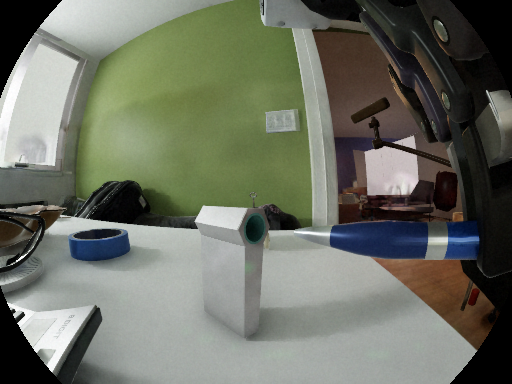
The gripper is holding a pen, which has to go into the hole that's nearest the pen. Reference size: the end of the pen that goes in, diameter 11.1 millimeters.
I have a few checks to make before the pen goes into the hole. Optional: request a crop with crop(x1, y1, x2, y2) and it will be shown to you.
crop(210, 140, 420, 350)
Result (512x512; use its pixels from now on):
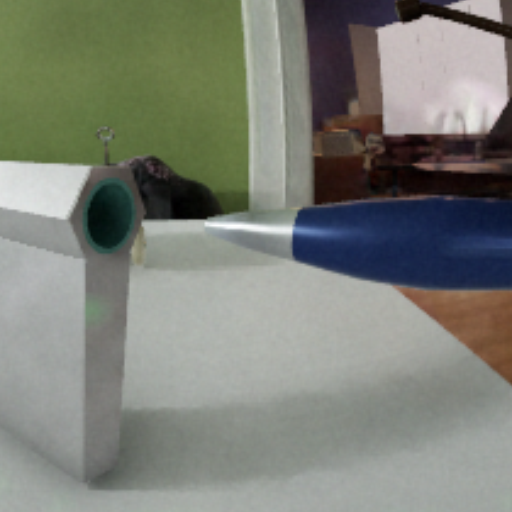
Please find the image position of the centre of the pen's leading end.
[208, 225]
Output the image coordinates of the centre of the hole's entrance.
[110, 216]
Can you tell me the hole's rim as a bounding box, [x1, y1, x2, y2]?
[87, 183, 131, 248]
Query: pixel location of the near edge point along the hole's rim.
[87, 212]
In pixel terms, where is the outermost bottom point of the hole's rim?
[106, 248]
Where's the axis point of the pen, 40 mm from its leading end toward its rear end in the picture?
[486, 244]
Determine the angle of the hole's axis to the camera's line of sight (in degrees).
48 deg
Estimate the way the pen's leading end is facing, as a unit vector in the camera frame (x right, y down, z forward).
[-0.73, 0.03, 0.68]
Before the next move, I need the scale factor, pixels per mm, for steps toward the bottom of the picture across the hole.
5.5
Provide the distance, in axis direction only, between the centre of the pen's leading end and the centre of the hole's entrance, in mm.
20.8 mm
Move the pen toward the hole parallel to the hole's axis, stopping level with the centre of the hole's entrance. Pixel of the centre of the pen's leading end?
[108, 213]
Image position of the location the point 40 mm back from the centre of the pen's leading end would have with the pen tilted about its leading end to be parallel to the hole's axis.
[486, 244]
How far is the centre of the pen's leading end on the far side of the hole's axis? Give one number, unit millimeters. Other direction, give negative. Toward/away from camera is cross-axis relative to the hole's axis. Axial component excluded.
-0.8
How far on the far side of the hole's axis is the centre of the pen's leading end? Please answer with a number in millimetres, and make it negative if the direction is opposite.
-0.8
